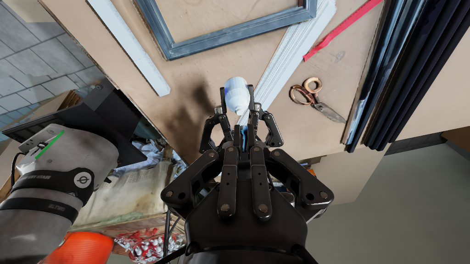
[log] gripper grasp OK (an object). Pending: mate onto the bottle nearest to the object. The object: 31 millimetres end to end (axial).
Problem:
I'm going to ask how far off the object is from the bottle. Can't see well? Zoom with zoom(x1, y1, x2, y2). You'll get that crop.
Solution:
zoom(200, 90, 300, 190)
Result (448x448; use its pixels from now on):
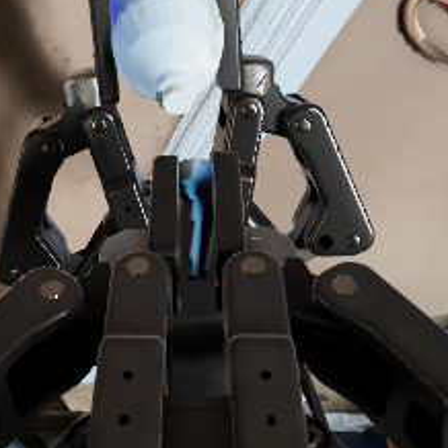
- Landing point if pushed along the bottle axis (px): (183, 101)

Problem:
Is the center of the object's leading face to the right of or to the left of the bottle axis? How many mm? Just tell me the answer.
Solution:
1.6 mm right

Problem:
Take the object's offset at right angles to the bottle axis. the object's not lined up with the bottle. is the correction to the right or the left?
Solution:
to the left
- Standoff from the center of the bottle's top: 30.9 mm
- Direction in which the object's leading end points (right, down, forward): [0.06, -0.85, 0.53]

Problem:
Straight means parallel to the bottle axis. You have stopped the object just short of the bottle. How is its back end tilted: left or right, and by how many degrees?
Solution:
Left, 10°

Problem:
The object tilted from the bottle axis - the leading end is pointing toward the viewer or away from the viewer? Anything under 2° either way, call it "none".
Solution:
Toward

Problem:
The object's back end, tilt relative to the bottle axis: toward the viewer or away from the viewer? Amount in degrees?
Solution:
12° away
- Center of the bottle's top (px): (178, 102)
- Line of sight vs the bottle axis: 38°
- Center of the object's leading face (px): (195, 171)
